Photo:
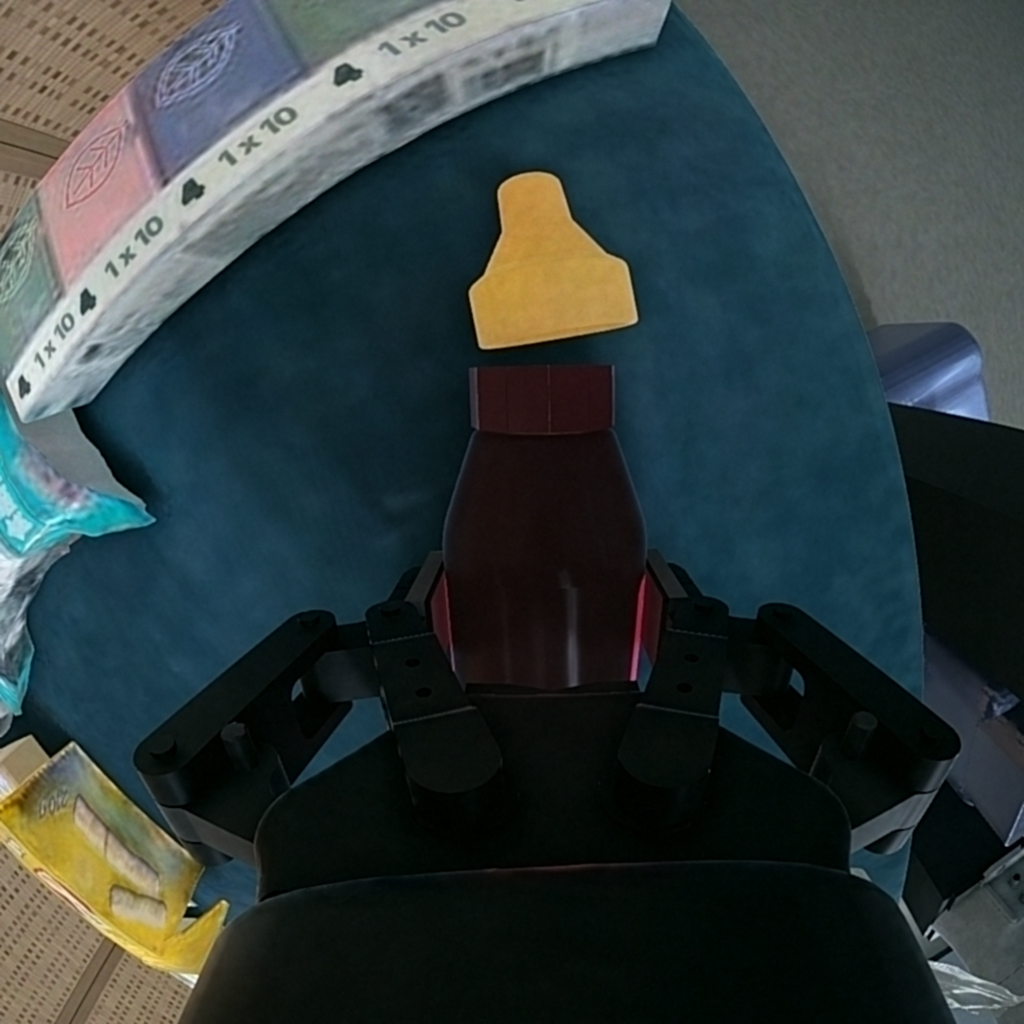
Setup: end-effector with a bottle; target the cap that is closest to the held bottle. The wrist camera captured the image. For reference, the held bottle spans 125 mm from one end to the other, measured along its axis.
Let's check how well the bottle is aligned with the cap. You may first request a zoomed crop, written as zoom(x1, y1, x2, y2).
zoom(330, 220, 830, 720)
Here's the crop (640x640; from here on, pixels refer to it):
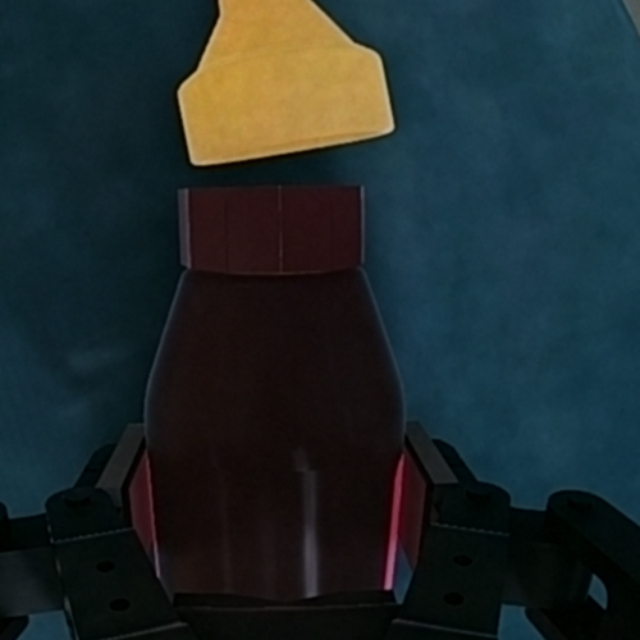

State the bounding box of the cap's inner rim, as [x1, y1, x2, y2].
[204, 131, 384, 163]

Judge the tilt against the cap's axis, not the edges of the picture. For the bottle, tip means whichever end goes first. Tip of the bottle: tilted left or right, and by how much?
Right by 9°

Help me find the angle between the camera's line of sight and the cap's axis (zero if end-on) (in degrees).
87

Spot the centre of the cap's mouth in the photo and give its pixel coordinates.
(292, 146)

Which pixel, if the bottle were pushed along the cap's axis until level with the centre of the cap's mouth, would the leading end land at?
(264, 149)

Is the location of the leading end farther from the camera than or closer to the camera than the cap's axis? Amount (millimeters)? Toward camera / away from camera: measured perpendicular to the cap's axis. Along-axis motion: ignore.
Can't tell exactly from this view: probably between 22.0 mm closer and 3.0 mm closer. A closer look or another angle would help.

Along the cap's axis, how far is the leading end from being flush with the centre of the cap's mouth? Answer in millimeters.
7.5 mm

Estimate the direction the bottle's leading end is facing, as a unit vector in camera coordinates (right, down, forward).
[-0.03, -0.96, -0.28]

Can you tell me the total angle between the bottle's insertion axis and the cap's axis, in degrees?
9
